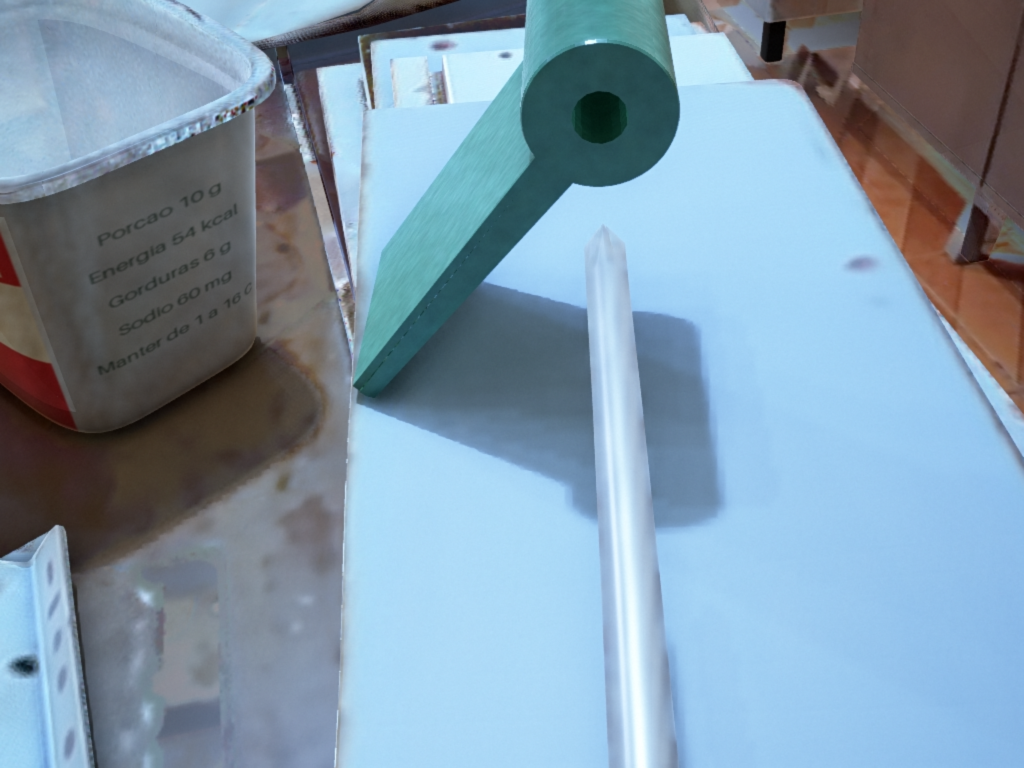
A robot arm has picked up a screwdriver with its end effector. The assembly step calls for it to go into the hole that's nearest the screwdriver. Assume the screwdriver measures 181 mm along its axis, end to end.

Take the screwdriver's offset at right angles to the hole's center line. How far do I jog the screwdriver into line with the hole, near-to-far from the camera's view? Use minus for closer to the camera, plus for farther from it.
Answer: -3.2 mm
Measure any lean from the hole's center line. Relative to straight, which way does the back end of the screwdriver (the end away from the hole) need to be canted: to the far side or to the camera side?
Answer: Far side
